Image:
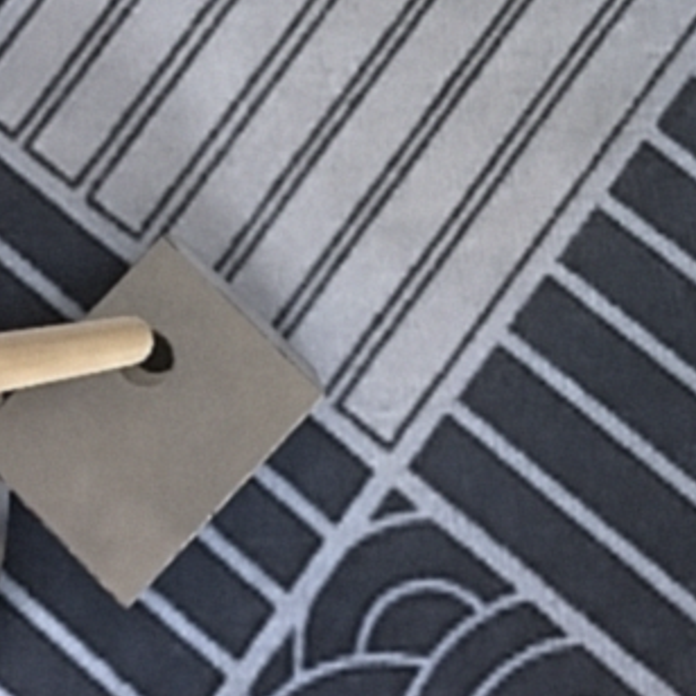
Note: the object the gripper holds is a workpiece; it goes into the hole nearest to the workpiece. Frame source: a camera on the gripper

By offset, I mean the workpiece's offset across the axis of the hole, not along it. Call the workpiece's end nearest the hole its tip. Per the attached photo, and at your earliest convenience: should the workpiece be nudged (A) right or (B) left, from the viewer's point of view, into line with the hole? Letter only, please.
A
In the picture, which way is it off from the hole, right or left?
left
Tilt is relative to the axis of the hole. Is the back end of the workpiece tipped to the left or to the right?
left
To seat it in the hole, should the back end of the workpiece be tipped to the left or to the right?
right
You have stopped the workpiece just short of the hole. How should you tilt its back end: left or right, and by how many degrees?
Right, 12°
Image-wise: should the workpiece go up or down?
Down
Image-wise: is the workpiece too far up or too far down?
Too far up
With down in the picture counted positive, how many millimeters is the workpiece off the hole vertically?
-2.5 mm
